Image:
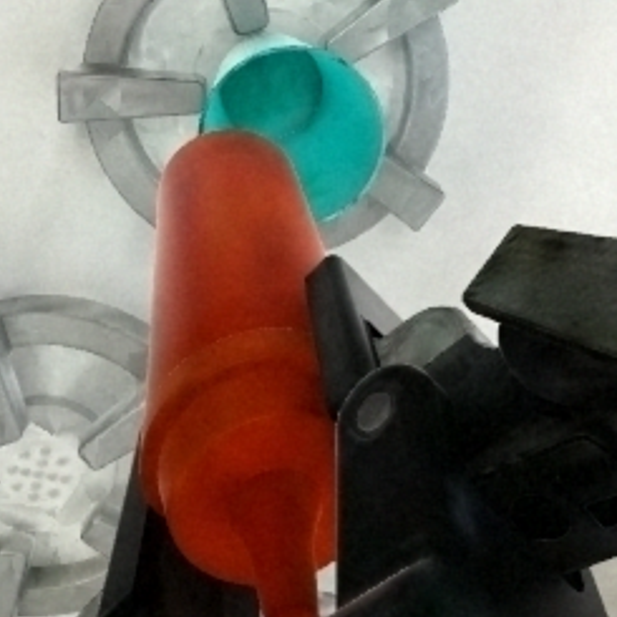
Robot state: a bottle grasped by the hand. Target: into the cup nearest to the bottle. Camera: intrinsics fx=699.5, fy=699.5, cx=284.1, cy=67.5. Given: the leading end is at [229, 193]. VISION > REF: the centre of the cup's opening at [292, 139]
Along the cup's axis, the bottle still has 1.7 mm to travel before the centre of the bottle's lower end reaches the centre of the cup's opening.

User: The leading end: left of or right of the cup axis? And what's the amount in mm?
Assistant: Left, 19 mm
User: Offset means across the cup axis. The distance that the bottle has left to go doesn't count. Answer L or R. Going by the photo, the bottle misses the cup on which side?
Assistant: L
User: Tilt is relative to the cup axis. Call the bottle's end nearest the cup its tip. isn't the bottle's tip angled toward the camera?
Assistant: yes
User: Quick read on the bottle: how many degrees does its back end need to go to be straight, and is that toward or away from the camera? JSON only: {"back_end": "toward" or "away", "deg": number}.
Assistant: {"back_end": "toward", "deg": 4}
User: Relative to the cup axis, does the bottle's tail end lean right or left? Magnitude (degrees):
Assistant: Right, 1 degree
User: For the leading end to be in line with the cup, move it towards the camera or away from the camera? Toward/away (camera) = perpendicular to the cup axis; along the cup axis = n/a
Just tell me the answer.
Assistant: Towards
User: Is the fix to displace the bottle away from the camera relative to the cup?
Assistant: No
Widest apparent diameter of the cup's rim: 180 px
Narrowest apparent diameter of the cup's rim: 171 px
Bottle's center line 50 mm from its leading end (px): [241, 302]
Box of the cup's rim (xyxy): [203, 50, 381, 223]
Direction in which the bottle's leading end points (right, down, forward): [-0.12, -0.23, 0.96]
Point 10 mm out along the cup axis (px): [297, 150]
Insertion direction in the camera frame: [-0.10, -0.17, 0.98]
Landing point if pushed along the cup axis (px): [228, 190]
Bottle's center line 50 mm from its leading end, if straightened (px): [235, 287]
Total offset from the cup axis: 21 mm
